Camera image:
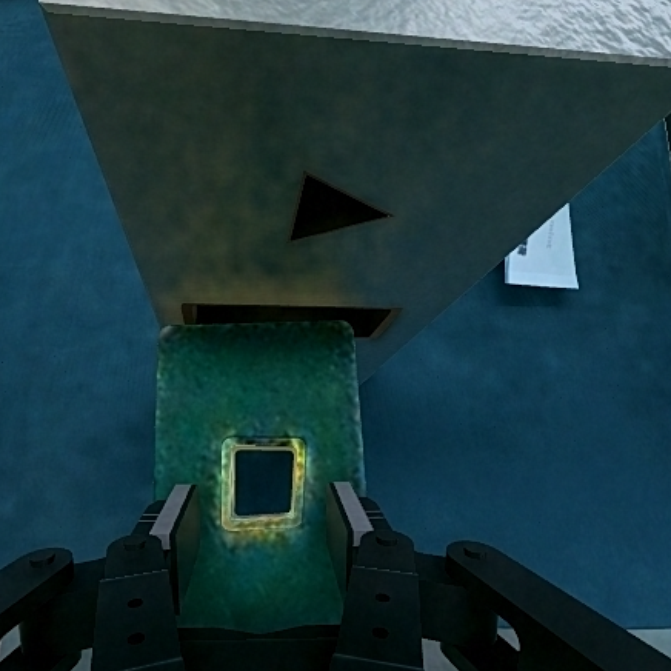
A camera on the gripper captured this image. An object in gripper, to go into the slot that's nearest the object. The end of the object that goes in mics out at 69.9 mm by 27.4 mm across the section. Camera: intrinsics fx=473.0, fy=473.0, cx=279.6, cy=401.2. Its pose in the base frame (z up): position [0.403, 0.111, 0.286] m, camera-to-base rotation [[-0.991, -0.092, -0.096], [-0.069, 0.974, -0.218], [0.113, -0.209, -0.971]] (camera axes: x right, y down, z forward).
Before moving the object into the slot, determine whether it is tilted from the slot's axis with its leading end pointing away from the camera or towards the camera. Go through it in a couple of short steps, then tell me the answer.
If it were straight, the object would be seen about 70° from end-on
It's seen about 73° from end-on
Its back end leans 73 - 70 = 3° away from the camera, so its leading end points towards the camera
Answer: Towards
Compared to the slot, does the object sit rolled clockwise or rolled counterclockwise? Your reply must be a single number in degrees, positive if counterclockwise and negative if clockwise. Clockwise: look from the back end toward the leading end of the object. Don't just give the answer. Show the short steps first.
Across its leading end, its midline runs from (170, 334) to (344, 330)
Matched to the slot, that would run from (168, 331) to (342, 332)
So it's rolled about 5° counterclockwise
Answer: 5
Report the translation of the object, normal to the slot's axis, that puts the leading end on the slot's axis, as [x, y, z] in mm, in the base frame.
[-12.3, -1.2, -0.8]
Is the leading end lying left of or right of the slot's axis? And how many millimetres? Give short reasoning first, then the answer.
Leading end at (257, 332), slot at (289, 323)
Gap along the axis ≈ 4.2 mm
Pushed straight in, it lands at (257, 321)
Its miss has a component of 31.7 px left
Scale that way ≈ 2.6 px/mm
Offset = 31.7 / 2.6 = 12.2 mm
Answer: 12.2 mm left
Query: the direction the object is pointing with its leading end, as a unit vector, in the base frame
[0.11, -0.99, 0.05]
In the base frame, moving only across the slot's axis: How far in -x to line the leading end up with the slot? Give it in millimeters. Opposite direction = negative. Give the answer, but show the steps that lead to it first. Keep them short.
Move right ≈ 12.2 mm, along [-0.99, -0.10, 0.11]
Move away from the camera ≈ 2.2 mm, along [-0.11, -0.01, -0.99]
x: 12.2 × -0.99 + 2.2 × -0.11 = -12.3 mm
Answer: 12.3
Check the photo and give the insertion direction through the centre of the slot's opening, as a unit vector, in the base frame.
[0.10, -1.00, 0.00]
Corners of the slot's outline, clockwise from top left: (191, 305), (393, 309), (369, 337), (196, 335)
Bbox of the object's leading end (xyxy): [162, 318, 350, 344]
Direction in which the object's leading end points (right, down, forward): [-0.03, -0.99, 0.16]
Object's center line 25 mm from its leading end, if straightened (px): (258, 396)
